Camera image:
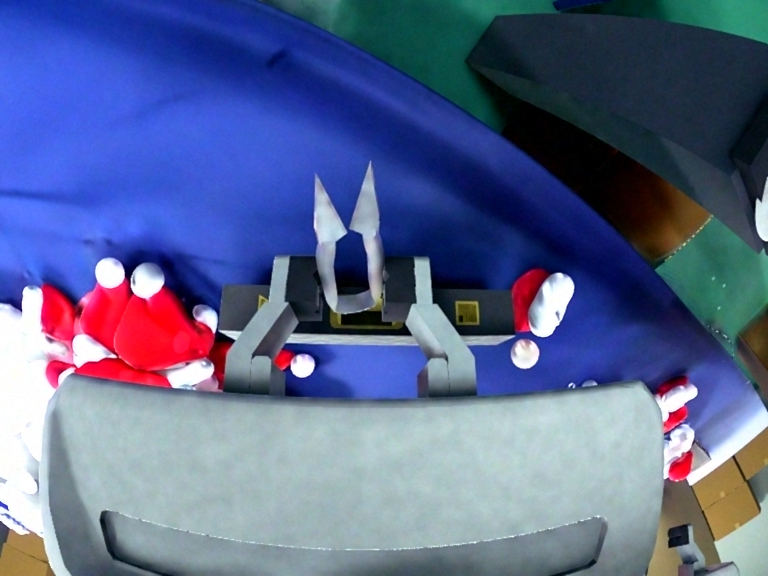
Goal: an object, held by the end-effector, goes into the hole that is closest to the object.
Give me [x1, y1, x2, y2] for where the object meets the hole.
[300, 230, 440, 370]
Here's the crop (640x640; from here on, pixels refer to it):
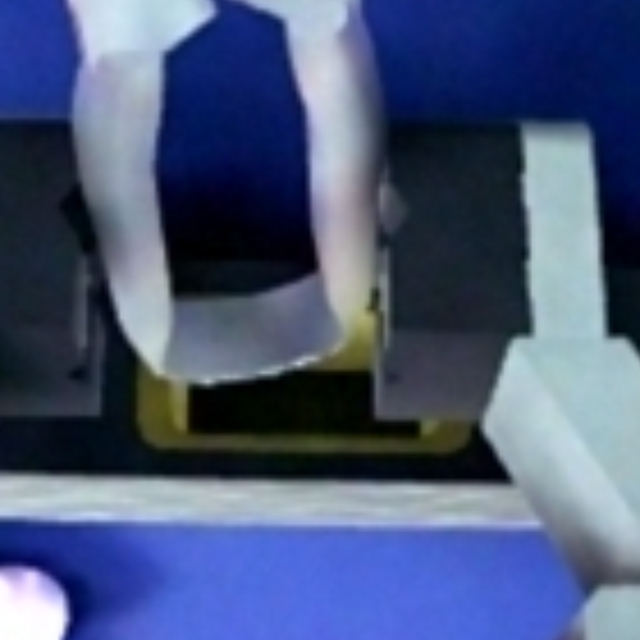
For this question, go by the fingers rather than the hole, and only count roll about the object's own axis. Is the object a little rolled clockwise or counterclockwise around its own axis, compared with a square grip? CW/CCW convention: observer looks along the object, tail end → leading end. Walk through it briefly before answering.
Across its leading end, its midline runs from (196, 347) to (301, 329)
Square in the fingers, that would run from (196, 337) to (302, 338)
So it's rolled about 11° counterclockwise
Answer: Counterclockwise
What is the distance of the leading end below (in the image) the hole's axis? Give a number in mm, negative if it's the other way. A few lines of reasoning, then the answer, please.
Leading end at (249, 338), hole at (306, 373)
Gap along the axis ≈ 2.2 mm
Pushed straight in, it lands at (249, 343)
Its miss has a component of 28.6 px up in the image
Scale that way ≈ 9.87 px/mm
Offset = 28.6 / 9.87 = 2.9 mm
Answer: -2.9
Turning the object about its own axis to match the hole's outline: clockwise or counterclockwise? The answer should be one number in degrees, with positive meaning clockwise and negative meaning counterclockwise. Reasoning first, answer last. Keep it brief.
Across its leading end, its midline runs from (196, 347) to (301, 329)
Matched to the hole, that would run from (196, 337) to (302, 339)
So it's rolled about 11° counterclockwise
Answer: 11
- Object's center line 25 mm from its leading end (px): (241, 257)
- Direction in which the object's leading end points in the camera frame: [-0.05, 0.31, 0.95]
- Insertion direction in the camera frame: [-0.06, 0.30, 0.95]
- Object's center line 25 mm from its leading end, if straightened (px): (242, 260)
